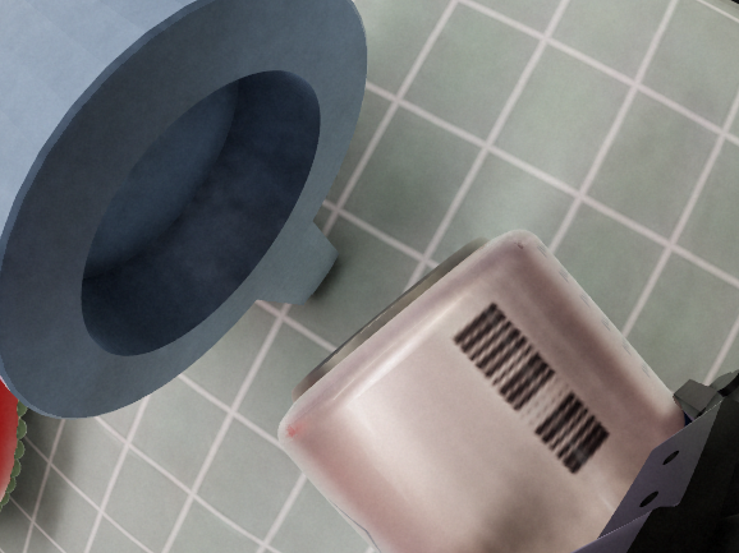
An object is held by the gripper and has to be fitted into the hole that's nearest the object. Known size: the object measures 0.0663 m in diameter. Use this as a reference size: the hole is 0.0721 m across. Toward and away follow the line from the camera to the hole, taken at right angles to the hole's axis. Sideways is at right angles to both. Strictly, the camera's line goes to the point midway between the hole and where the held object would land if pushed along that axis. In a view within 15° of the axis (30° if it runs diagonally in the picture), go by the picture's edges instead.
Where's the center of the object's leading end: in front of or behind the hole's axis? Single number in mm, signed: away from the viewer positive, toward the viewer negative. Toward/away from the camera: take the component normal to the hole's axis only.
3.9
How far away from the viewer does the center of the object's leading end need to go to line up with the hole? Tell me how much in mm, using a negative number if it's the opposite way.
-3.9
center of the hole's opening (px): (214, 223)
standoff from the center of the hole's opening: 40.8 mm
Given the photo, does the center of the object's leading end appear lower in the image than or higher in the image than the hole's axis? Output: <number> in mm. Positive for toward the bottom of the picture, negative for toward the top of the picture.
-6.0
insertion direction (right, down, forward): [-0.83, -0.53, 0.18]
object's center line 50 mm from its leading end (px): (544, 492)
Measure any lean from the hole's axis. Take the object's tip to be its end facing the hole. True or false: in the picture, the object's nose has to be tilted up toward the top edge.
False
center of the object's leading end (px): (386, 315)
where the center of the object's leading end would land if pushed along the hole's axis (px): (237, 206)
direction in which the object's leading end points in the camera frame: [-0.65, -0.75, 0.15]
